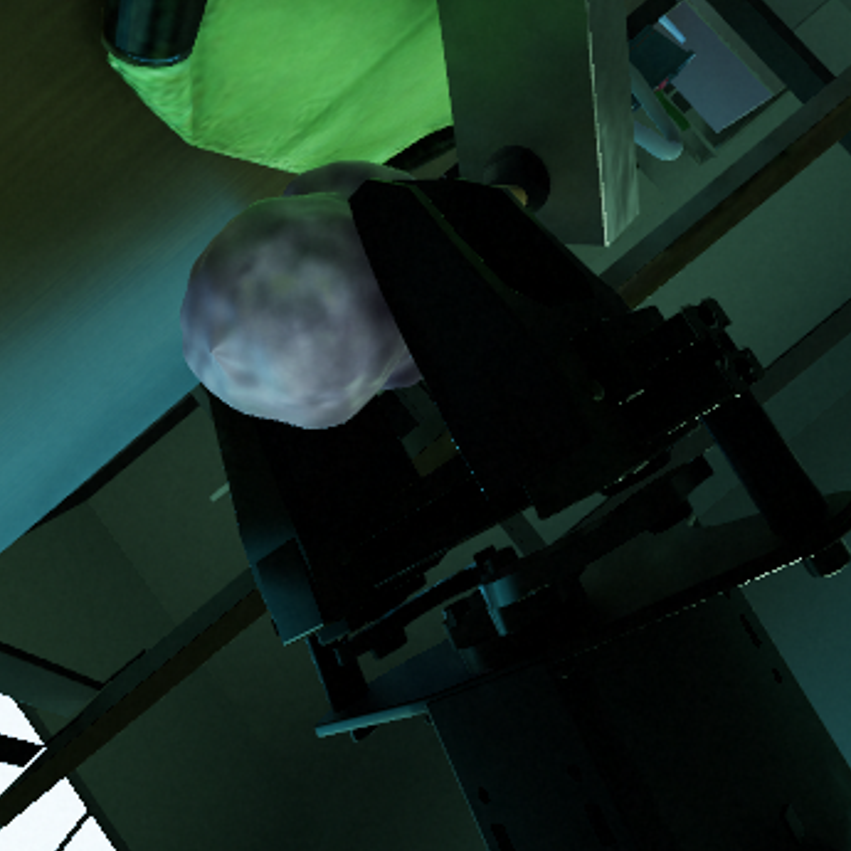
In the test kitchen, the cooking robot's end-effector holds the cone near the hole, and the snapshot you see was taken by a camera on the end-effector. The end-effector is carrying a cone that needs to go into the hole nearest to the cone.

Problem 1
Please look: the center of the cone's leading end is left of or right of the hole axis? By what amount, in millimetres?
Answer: 1.7 mm right
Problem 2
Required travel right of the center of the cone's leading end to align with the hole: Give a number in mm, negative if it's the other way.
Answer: -1.7
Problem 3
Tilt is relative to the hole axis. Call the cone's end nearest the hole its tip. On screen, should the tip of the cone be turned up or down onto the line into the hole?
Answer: up
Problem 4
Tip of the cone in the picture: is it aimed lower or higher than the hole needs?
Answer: lower
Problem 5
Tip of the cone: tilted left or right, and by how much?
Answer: Right by 2.2°
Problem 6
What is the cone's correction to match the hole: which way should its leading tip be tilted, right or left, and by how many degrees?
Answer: Left, 2.2 degrees
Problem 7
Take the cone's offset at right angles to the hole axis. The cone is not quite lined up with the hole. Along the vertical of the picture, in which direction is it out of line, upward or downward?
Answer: Downward
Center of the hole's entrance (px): (515, 181)
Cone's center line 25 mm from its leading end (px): (467, 221)
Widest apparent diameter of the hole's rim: 74 px
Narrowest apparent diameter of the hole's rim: 65 px
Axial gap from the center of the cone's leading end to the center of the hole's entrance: 1.4 mm
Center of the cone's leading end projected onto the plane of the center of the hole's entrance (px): (521, 194)
